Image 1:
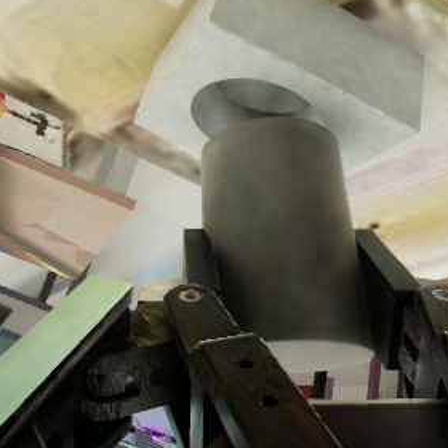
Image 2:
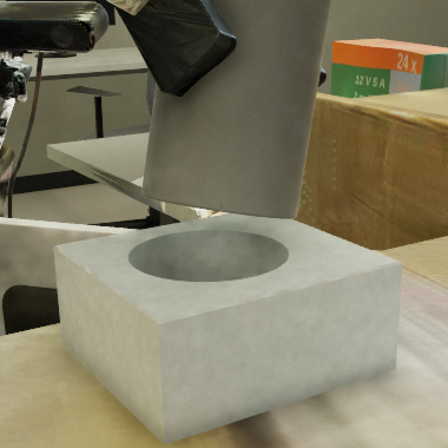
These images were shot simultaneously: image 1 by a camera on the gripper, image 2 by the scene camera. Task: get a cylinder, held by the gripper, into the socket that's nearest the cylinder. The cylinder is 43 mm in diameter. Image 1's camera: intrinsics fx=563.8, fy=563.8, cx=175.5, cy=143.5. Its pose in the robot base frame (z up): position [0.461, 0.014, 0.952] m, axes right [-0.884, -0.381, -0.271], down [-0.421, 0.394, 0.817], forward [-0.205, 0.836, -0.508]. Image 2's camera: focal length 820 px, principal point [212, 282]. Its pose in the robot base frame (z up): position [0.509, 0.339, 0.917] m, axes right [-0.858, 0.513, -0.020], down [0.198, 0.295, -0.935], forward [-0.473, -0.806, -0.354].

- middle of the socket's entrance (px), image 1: [254, 122]
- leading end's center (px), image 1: [268, 153]
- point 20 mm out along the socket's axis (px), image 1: [241, 173]
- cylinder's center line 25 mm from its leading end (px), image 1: [275, 228]
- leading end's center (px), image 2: [218, 206]
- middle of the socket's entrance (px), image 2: [208, 253]
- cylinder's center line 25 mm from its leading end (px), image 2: [232, 115]
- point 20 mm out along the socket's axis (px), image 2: [206, 181]
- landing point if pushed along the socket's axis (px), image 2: [219, 246]
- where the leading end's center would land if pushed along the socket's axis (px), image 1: [275, 125]

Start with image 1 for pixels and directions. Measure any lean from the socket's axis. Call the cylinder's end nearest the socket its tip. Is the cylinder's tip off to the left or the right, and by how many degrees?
The left, 15°

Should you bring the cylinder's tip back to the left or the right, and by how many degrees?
The right, 15°

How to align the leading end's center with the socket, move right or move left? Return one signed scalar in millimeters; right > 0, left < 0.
-7

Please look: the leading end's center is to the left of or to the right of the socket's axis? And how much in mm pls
7 mm right

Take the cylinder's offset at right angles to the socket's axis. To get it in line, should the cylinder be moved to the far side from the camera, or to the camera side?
To the far side from the camera, 1 mm.

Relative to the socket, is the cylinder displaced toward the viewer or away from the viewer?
Toward the viewer

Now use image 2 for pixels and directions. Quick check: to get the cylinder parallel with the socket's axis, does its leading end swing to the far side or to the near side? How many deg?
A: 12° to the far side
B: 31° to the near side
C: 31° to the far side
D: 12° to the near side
A

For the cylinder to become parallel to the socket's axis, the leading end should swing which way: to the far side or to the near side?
far side
